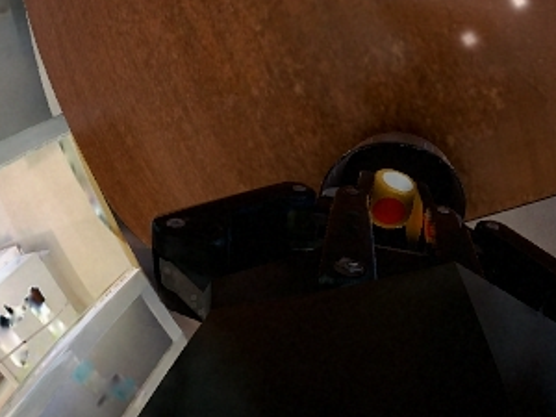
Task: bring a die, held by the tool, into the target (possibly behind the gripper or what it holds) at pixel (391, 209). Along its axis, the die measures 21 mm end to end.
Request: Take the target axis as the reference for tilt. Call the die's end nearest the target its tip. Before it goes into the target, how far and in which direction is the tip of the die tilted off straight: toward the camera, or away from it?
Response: 5° toward the camera
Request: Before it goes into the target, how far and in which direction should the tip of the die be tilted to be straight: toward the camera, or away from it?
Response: 5° away from the camera
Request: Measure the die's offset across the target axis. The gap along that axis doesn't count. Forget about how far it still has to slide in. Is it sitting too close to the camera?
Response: Yes
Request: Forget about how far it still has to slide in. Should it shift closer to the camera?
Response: No
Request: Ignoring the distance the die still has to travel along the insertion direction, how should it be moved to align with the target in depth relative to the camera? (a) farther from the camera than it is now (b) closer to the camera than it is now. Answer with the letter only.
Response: a
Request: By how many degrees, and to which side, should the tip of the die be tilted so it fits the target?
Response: 5° to the right
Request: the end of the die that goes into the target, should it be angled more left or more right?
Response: right
